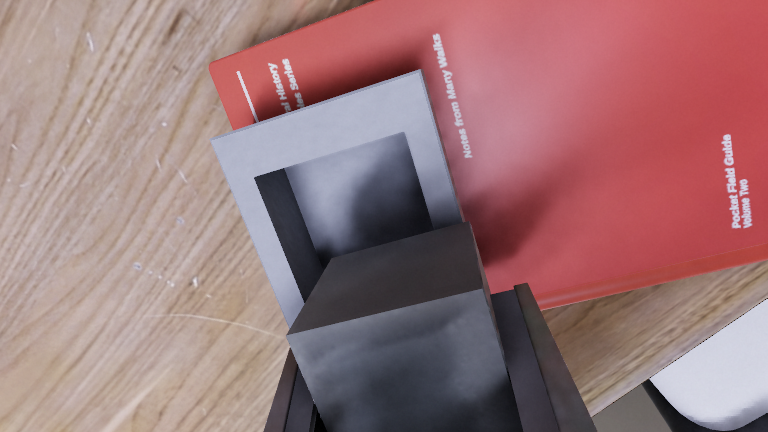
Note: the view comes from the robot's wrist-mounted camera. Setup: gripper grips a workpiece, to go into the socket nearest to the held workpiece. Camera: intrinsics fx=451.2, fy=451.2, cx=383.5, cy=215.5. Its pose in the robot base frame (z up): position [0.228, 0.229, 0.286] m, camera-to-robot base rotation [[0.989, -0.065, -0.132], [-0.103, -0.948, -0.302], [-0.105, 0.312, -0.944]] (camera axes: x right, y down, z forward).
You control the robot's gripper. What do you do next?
Shift the workpiece 31.8 mm left and 21.7 mm to the near side. Then slide it straight in.
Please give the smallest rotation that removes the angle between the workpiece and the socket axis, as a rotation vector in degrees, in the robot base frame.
[1, 1, 0]
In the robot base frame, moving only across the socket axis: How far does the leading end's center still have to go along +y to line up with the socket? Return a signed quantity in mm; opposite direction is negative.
30.6
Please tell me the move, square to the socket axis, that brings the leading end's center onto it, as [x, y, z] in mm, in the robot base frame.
[-23.4, 30.6, 0.0]
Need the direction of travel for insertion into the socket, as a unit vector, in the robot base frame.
[0.00, 0.00, -1.00]
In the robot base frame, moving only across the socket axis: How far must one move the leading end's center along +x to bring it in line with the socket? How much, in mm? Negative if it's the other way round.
-23.4
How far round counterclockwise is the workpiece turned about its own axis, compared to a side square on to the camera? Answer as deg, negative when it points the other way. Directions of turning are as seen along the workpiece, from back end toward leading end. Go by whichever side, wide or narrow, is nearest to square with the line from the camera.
22
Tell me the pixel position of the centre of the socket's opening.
[352, 228]
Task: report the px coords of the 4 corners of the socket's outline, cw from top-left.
[253, 177], [404, 131], [448, 278], [307, 311]
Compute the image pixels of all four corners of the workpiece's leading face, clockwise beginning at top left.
[330, 258], [469, 220], [506, 347], [375, 375]
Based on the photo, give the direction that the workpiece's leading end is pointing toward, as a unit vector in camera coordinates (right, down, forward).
[0.12, -0.30, 0.95]
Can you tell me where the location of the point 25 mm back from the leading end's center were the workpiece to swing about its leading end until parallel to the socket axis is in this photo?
[417, 340]
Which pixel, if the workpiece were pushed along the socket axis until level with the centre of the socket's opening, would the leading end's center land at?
[419, 297]
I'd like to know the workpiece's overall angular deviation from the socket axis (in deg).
1 degree
